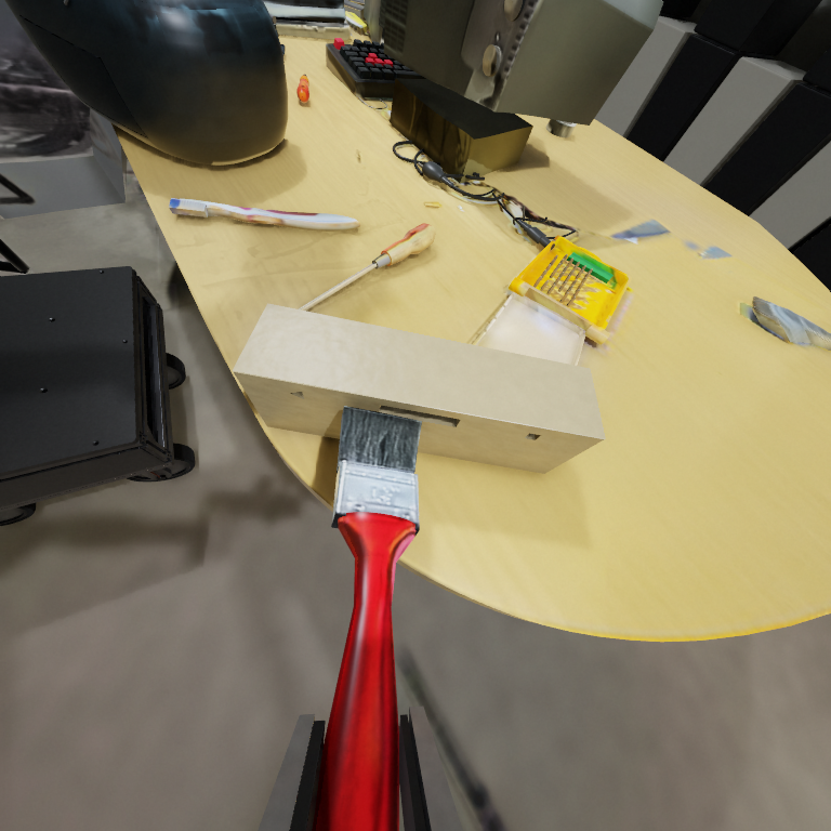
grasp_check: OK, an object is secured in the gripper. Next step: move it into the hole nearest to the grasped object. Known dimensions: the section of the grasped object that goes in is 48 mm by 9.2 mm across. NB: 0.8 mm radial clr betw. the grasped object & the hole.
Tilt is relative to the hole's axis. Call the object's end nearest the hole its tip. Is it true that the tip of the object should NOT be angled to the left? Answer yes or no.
yes
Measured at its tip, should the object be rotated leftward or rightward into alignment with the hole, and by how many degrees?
Rightward, 7°
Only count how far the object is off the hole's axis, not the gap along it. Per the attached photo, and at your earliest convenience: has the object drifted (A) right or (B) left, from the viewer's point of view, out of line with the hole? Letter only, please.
B
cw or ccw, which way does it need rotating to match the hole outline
ccw
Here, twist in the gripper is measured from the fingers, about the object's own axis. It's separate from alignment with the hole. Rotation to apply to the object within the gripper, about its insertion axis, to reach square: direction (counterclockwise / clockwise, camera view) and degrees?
counterclockwise, 9°
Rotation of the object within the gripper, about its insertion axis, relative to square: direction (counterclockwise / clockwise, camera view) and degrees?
clockwise, 9°
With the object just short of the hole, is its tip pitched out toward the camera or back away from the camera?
Back away from the camera
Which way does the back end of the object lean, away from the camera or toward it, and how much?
Toward the camera, 21 degrees.
